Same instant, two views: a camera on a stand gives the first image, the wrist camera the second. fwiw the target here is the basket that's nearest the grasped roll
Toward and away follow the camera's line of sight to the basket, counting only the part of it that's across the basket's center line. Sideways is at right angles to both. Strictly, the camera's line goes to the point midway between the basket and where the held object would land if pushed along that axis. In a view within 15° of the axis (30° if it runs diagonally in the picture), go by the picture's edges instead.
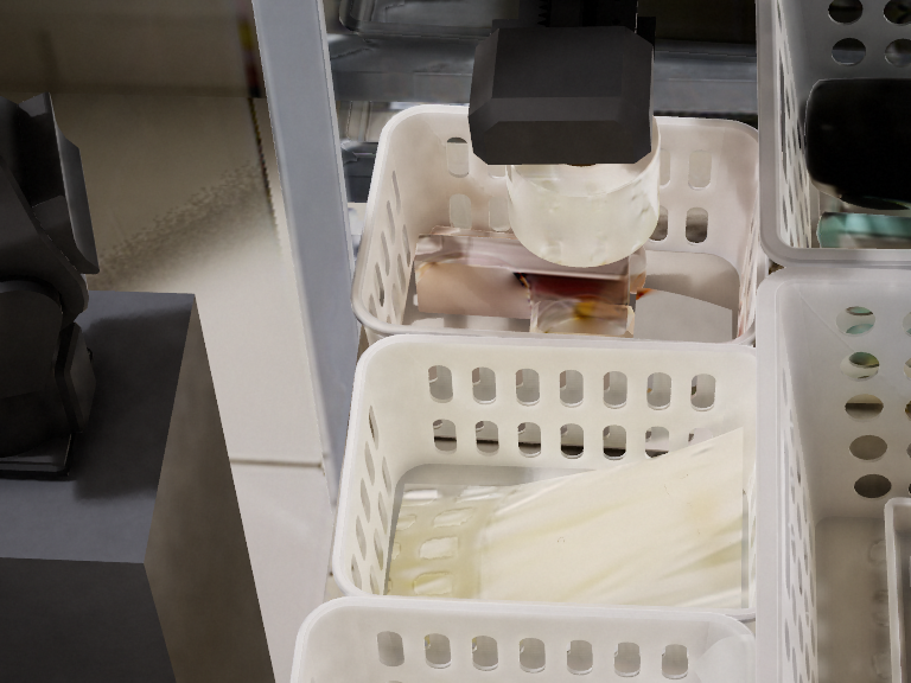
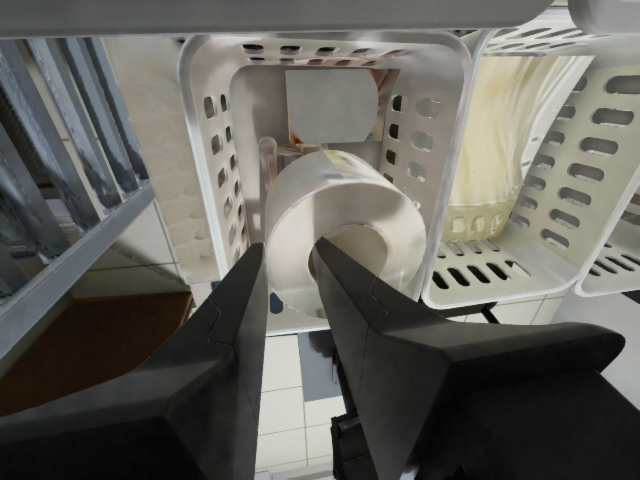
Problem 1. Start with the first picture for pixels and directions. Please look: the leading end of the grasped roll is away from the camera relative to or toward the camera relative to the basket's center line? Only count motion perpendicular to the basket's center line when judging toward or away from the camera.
Away
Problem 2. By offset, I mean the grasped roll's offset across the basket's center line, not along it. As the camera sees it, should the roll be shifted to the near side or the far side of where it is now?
the near side
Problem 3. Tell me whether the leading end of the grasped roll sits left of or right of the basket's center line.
Right
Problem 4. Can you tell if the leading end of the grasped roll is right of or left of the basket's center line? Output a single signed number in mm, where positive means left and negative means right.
-7.2
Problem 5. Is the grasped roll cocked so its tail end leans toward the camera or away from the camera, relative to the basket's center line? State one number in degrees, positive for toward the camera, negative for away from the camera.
1
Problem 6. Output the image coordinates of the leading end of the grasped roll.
(583, 209)
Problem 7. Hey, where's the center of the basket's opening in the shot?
(565, 221)
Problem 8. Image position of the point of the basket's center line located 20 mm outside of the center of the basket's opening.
(565, 187)
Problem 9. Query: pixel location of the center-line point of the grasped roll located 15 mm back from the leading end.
(583, 184)
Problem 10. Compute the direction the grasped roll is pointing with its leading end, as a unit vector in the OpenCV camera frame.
[0.06, 0.61, 0.79]
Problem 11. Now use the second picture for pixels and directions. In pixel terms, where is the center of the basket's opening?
(332, 221)
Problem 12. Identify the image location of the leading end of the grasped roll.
(326, 212)
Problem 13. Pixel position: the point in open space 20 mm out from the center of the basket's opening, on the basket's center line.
(340, 240)
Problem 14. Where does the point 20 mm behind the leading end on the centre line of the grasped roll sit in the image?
(335, 232)
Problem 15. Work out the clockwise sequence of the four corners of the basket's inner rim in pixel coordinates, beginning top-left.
(178, 32), (476, 44), (410, 316), (238, 336)
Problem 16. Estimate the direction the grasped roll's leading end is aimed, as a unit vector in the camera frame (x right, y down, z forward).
[-0.17, -0.51, 0.84]
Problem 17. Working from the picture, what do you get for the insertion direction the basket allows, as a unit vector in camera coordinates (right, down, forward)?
[-0.16, -0.49, 0.85]
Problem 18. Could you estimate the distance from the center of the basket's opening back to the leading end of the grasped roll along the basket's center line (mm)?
3.8 mm
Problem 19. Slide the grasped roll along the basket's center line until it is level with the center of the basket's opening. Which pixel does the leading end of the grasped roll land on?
(325, 209)
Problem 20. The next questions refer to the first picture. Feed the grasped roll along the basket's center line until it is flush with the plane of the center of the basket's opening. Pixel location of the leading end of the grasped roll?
(583, 215)
